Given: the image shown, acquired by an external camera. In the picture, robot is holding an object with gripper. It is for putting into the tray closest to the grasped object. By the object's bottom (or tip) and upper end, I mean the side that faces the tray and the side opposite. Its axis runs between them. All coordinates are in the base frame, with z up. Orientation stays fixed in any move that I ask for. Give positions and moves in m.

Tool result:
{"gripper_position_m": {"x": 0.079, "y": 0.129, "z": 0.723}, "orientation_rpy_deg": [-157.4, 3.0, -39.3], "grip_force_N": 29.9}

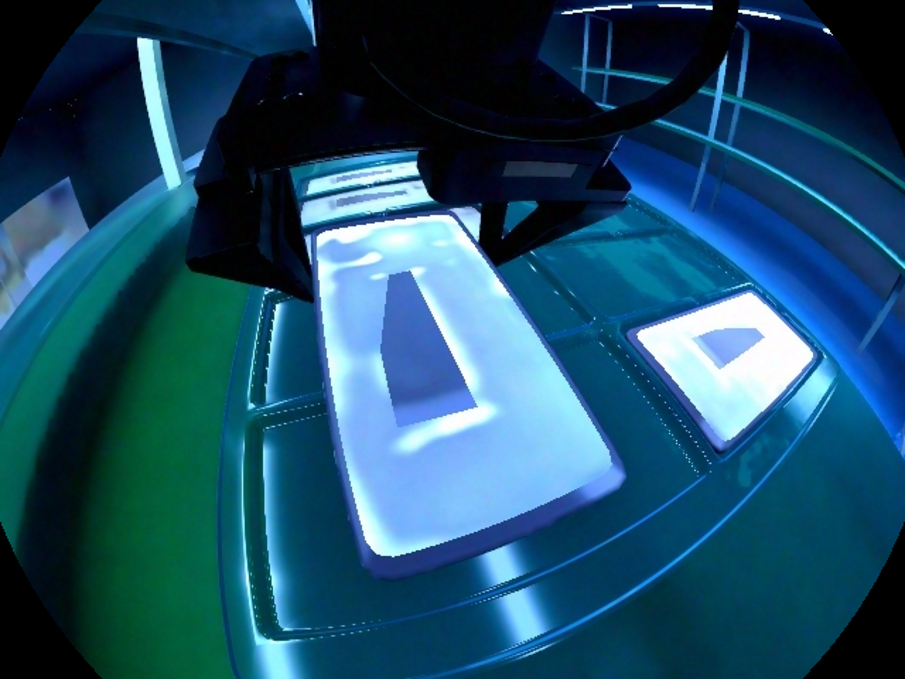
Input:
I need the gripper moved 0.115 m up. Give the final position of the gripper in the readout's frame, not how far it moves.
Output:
{"x": 0.079, "y": 0.129, "z": 0.838}
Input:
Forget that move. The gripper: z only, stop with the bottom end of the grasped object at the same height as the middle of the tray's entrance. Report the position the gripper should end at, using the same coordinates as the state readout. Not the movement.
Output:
{"x": 0.079, "y": 0.129, "z": 0.697}
